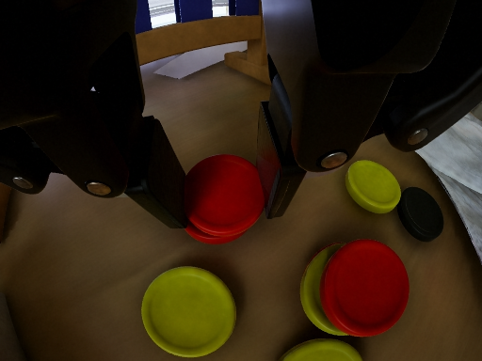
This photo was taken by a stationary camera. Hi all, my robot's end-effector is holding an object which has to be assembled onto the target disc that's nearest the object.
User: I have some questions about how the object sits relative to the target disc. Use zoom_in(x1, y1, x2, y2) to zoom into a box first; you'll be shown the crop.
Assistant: zoom_in(140, 120, 330, 310)
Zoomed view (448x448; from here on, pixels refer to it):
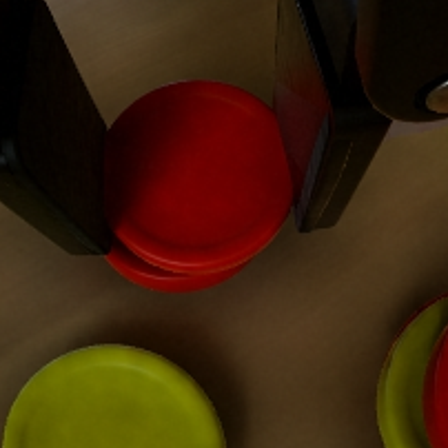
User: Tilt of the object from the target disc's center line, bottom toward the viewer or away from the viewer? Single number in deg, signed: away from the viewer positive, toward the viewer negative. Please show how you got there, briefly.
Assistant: If it were straight, the object would be seen about 37° from end-on
It's seen about 21° from end-on
Its top leans 37 - 21 = 16° toward the viewer, so its bottom points away from the viewer
=> +16
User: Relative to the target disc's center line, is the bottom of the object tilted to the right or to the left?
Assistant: Right
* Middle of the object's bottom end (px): (197, 178)
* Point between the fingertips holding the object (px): (198, 186)
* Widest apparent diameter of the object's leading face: 192 px
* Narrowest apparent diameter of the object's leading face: 180 px
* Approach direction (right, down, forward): [0.01, 0.65, 0.76]
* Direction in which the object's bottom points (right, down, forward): [0.01, 0.42, 0.91]
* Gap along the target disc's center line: 4.2 mm
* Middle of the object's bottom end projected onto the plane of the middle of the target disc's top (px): (199, 193)
